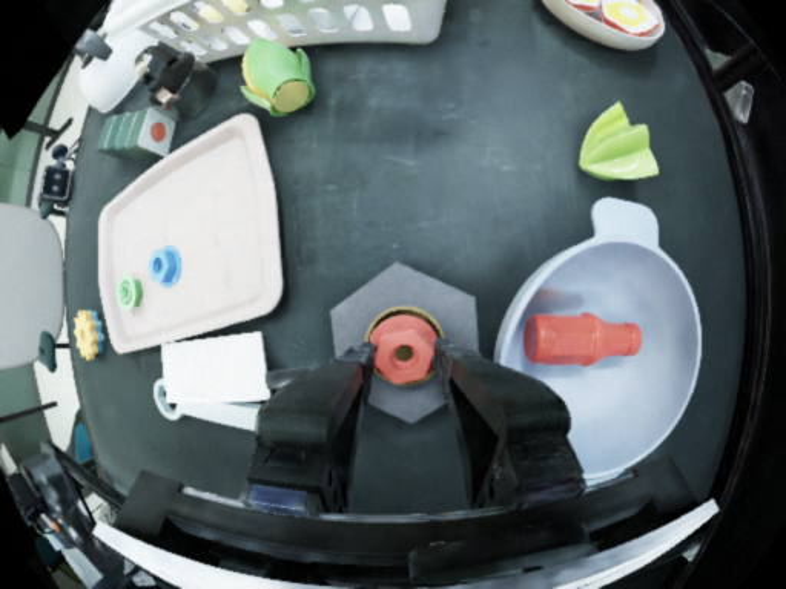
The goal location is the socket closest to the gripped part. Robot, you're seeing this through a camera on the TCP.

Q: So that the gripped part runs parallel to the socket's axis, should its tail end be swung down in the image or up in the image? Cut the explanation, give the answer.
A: up

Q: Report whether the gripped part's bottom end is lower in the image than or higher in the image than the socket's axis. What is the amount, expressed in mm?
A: higher, 0.2 mm
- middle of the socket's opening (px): (404, 346)
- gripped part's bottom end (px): (403, 348)
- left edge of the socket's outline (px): (367, 345)
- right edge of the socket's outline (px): (442, 347)
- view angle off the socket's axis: 12.9°
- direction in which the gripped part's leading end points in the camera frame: [0.01, -0.16, 0.99]
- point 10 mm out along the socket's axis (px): (402, 350)

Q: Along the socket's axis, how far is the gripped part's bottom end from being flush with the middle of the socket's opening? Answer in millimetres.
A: Unclear from nearly end-on: about 0 to 13 mm. A side view would settle it.
